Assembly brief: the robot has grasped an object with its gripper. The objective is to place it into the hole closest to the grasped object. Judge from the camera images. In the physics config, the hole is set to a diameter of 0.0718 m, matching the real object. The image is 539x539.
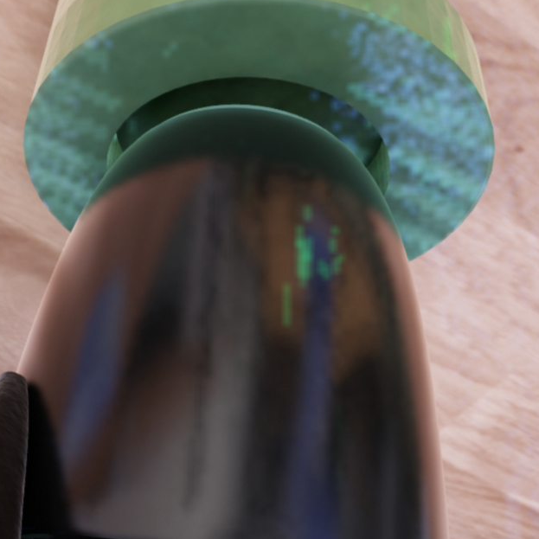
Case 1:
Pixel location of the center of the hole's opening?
(242, 177)
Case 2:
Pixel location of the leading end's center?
(241, 184)
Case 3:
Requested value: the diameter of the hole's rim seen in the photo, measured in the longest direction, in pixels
283 px
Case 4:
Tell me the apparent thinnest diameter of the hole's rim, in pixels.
178 px
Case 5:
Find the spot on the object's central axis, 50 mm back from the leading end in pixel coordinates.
(221, 362)
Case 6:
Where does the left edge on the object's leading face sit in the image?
(127, 175)
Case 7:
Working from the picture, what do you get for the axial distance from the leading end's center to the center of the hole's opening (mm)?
6.8 mm
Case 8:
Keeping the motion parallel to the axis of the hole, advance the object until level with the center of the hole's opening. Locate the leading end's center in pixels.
(242, 163)
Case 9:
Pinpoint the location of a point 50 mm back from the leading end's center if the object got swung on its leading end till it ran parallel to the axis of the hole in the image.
(233, 364)
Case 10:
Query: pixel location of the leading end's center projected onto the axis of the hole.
(241, 198)
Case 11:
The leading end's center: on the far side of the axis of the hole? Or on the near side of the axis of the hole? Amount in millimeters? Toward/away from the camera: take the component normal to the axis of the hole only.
near side, 5.8 mm
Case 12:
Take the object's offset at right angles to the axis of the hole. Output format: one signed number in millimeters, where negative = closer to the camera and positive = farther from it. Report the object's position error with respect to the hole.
-5.8
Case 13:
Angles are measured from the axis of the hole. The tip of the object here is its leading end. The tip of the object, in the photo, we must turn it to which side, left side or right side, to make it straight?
left
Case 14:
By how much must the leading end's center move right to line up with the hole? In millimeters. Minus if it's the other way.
0.2
